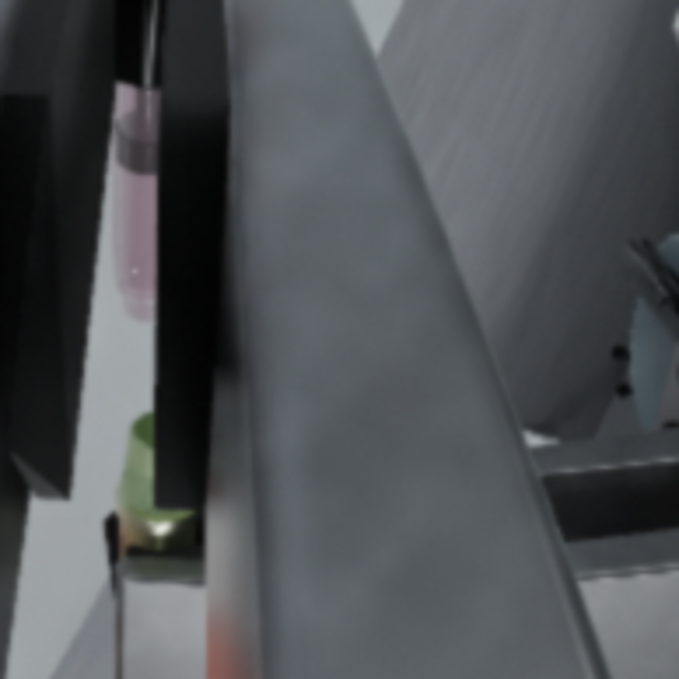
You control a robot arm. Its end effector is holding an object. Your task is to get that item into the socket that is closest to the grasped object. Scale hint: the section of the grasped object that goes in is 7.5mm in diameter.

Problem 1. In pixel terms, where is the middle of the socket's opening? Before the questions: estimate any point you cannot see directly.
[163, 430]

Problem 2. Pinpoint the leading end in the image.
[147, 304]

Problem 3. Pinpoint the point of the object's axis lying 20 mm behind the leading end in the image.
[149, 152]

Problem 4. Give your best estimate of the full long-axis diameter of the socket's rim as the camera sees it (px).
60

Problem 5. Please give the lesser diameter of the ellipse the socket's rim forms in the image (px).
36

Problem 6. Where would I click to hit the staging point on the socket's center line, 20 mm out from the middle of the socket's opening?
[171, 289]

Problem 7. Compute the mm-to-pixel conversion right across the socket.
8.4

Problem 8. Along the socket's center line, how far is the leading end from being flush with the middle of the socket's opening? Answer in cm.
2.1 cm

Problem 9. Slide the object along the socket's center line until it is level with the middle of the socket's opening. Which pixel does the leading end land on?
[141, 452]

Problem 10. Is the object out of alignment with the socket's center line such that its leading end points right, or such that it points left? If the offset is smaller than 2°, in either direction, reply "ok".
ok

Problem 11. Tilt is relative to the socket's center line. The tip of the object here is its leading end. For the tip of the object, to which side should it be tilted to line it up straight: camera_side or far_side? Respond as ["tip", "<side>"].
["tip", "camera_side"]

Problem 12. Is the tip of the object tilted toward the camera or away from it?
away

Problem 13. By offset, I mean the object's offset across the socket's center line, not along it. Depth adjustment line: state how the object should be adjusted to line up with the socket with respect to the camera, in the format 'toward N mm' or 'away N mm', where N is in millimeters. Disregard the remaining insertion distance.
away 4 mm

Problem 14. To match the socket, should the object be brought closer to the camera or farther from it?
Farther
